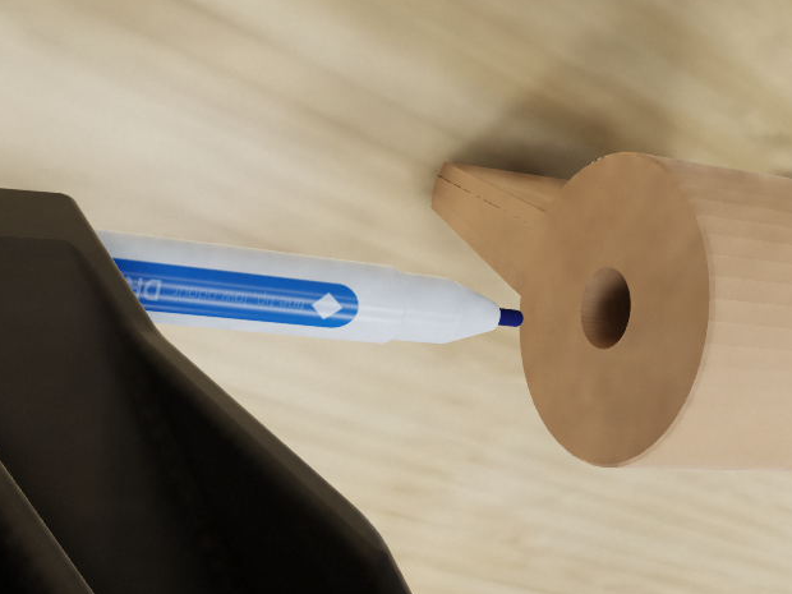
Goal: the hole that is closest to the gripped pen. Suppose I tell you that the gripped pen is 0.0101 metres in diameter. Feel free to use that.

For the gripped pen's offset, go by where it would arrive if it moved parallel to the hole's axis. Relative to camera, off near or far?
Far
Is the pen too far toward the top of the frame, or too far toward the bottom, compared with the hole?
Too far toward the bottom
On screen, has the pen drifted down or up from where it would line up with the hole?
Down
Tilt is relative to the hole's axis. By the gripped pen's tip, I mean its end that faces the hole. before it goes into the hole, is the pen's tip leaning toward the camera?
no
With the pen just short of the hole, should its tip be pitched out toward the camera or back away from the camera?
Out toward the camera
